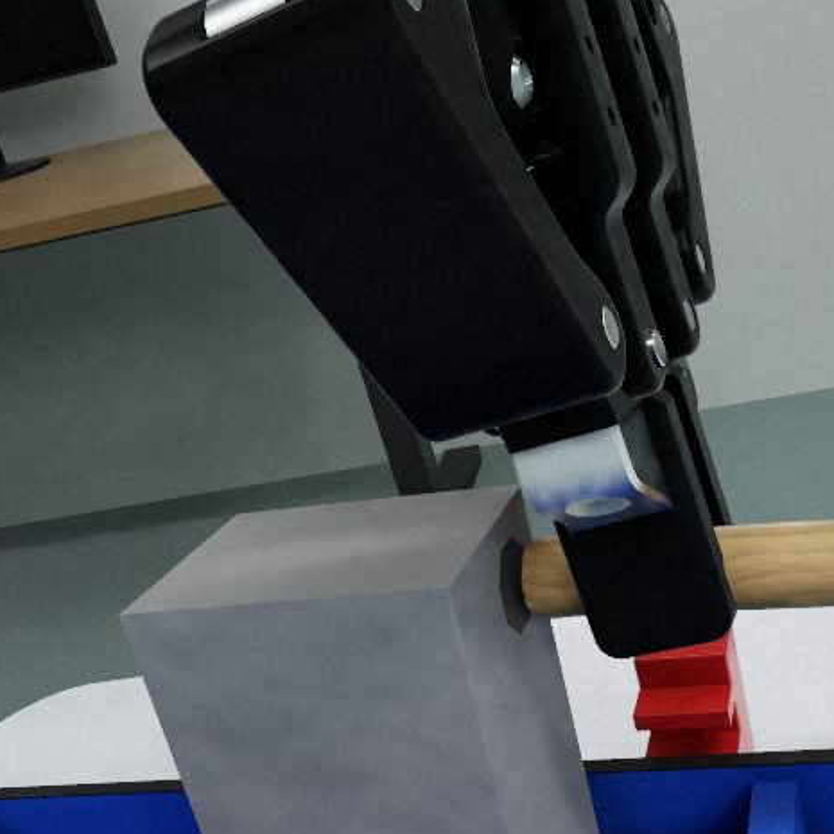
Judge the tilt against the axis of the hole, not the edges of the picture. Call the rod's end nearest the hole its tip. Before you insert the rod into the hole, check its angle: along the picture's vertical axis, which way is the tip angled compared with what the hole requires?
Up

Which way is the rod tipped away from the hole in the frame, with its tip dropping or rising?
rising

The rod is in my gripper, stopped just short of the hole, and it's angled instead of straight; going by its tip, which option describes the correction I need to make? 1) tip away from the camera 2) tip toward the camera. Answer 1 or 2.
2

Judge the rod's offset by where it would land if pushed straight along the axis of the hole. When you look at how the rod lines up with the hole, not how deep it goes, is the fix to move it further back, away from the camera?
No

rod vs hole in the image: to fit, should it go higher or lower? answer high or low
low

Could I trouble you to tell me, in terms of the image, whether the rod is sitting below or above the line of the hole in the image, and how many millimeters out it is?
Above, 1 mm

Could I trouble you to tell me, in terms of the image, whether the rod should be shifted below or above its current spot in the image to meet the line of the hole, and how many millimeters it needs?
Below, 1 mm
